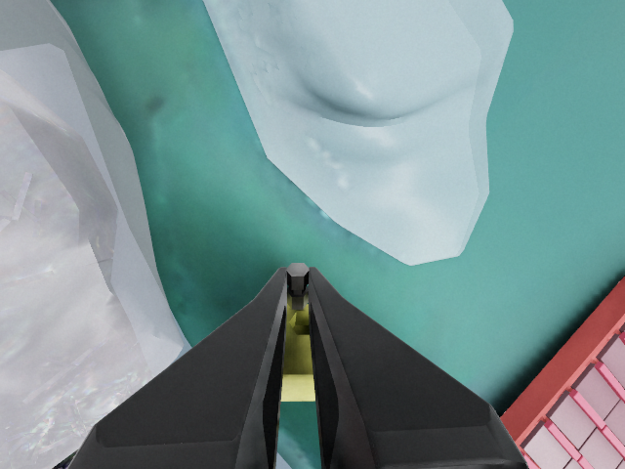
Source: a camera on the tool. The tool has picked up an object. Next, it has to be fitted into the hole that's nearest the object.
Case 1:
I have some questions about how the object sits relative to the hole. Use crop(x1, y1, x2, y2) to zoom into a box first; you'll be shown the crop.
crop(250, 260, 350, 360)
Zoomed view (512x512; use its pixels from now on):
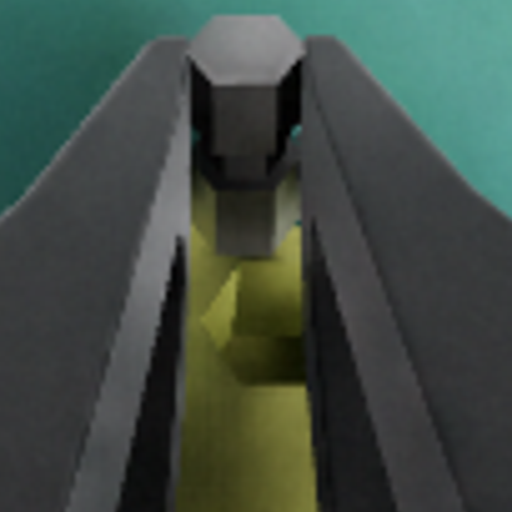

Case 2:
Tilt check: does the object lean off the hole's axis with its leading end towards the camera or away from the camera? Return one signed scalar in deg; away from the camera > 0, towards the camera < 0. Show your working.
If it were straight, the object would be seen about 36° from end-on
It's seen about 44° from end-on
Its tail end leans 44 - 36 = 8° away from the camera, so its leading end points towards the camera
So: -8

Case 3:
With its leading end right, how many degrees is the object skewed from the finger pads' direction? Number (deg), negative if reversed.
0

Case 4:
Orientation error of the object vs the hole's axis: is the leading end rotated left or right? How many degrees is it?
5° right

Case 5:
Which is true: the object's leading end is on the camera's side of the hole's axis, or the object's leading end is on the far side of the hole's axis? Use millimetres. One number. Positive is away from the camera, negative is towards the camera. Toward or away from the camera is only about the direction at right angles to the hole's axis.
6.0

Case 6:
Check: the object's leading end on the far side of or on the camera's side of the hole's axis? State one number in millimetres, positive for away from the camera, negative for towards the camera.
6.0
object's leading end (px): (244, 221)
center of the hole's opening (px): (277, 321)
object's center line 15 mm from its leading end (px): (245, 90)
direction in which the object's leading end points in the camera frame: [-0.04, 0.86, 0.51]
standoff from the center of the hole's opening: 5.3 mm
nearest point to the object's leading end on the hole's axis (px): (282, 286)
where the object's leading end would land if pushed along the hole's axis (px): (239, 256)
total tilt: 9°
